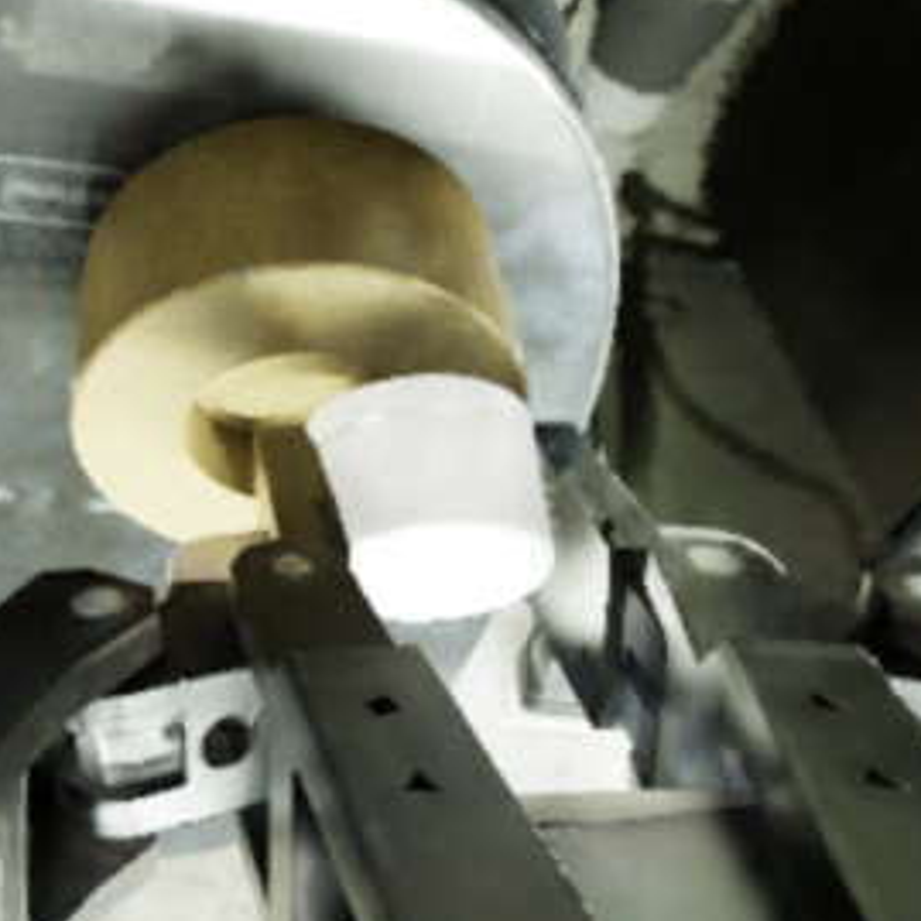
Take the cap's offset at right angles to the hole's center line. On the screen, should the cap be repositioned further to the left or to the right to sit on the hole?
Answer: It should be repositioned further to the left.
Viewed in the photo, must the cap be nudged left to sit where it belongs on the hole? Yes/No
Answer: Yes
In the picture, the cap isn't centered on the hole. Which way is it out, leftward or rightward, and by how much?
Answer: Rightward, 15.0 mm
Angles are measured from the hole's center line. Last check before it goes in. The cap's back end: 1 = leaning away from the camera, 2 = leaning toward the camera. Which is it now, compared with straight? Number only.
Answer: 1
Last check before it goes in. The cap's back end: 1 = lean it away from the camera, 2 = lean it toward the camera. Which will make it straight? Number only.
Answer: 2
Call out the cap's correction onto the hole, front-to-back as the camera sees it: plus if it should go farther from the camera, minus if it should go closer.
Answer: +2.7 mm
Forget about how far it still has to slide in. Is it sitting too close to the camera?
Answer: Yes
